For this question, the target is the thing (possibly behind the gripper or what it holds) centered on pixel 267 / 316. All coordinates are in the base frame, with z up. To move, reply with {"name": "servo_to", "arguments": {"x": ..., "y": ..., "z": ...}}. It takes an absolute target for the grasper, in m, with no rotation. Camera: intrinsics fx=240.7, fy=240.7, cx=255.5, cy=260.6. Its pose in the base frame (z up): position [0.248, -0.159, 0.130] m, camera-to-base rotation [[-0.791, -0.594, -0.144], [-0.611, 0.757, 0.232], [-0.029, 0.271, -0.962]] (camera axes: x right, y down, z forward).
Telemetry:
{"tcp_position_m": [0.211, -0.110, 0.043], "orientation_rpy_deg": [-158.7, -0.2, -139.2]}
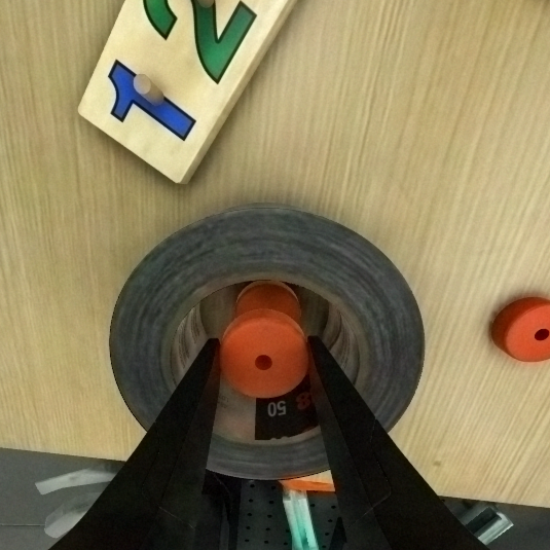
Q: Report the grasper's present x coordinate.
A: 0.211 m
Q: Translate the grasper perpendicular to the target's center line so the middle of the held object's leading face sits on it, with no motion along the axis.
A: {"name": "servo_to", "arguments": {"x": 0.209, "y": -0.111, "z": 0.043}}
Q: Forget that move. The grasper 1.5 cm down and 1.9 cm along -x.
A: {"name": "servo_to", "arguments": {"x": 0.192, "y": -0.110, "z": 0.028}}
